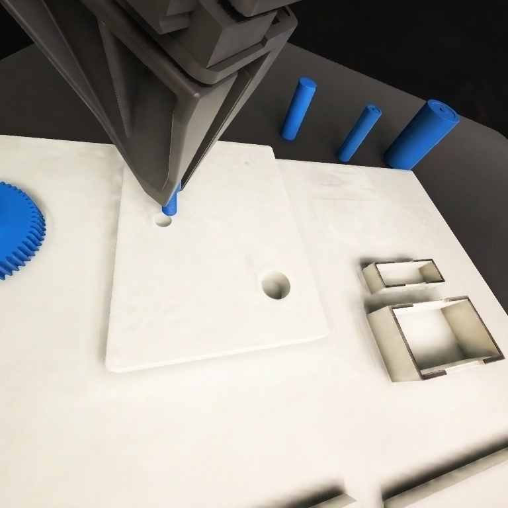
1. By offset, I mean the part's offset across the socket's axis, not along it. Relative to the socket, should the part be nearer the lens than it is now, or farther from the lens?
Nearer
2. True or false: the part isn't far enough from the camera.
False
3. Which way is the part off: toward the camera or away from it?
Away from the camera, 6.4 mm.
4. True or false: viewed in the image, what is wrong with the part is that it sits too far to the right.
True
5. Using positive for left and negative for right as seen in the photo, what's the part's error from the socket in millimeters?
-3.9 mm
